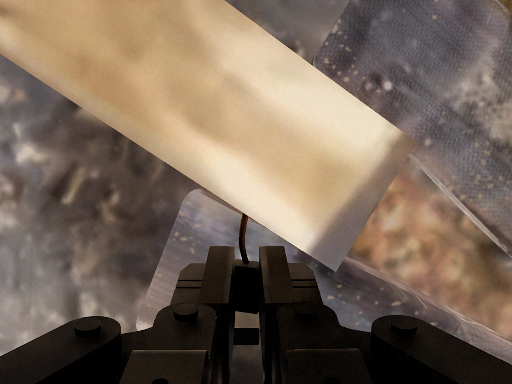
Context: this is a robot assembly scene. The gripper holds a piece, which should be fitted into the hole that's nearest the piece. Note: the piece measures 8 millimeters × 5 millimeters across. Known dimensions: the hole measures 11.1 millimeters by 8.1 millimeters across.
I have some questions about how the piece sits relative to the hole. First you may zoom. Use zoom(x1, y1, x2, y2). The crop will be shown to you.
zoom(140, 170, 350, 380)
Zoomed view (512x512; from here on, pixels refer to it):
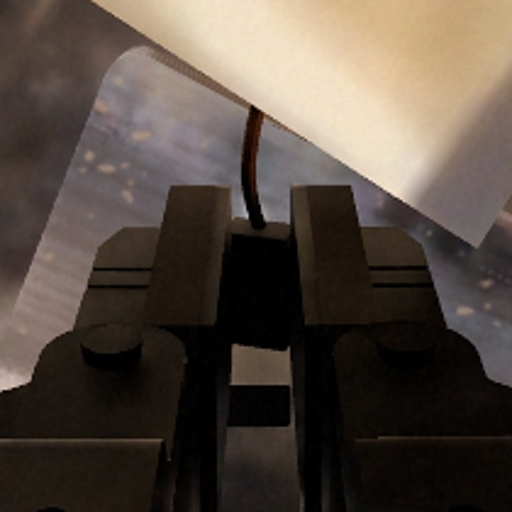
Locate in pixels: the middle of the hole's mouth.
(243, 405)
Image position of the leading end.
(259, 338)
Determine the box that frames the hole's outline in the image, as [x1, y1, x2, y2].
[192, 384, 291, 427]
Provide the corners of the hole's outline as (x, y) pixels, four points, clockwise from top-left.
(197, 385), (291, 384), (291, 426), (192, 427)
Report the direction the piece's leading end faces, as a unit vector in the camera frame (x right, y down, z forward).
[0.00, 0.96, 0.28]
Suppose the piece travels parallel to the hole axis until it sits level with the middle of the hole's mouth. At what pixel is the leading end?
(260, 388)
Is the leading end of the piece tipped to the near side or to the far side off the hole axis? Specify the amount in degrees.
near side, 5°
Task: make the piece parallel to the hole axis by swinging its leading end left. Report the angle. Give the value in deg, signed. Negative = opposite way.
-1
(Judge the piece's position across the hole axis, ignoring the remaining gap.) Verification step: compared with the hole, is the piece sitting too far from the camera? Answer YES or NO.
YES
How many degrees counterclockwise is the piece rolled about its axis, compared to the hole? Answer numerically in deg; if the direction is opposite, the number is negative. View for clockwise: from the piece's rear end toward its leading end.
-17
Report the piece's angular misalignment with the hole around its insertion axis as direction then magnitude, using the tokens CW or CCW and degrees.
CW 17
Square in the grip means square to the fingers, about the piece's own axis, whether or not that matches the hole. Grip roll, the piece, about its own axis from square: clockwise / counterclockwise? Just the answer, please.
clockwise
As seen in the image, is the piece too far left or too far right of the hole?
Too far right
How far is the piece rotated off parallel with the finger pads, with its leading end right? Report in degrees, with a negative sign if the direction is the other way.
0
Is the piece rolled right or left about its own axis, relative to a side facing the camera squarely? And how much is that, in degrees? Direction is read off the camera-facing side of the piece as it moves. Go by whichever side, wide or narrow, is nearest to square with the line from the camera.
left, 18°
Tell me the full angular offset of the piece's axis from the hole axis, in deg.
5°
